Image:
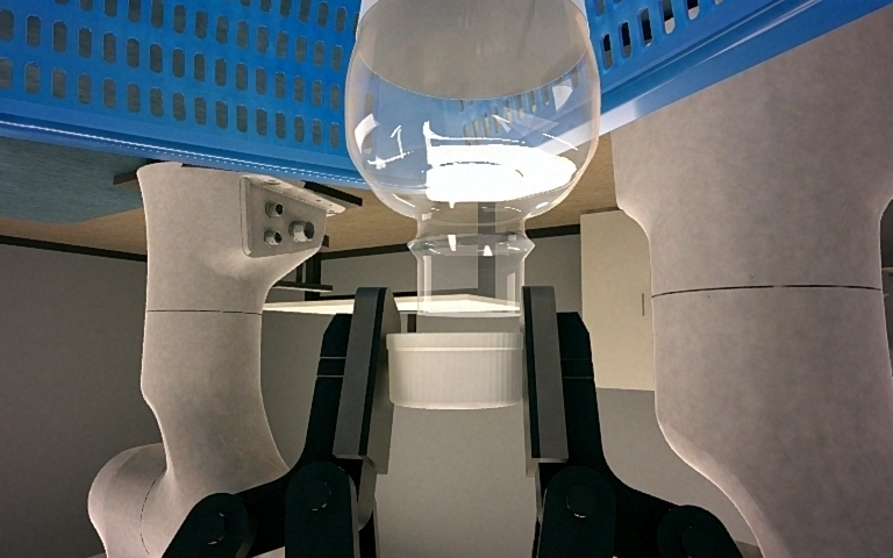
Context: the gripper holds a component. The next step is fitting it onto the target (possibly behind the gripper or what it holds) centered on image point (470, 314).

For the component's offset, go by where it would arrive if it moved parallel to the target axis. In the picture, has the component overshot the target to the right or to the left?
It has overshot to the left.
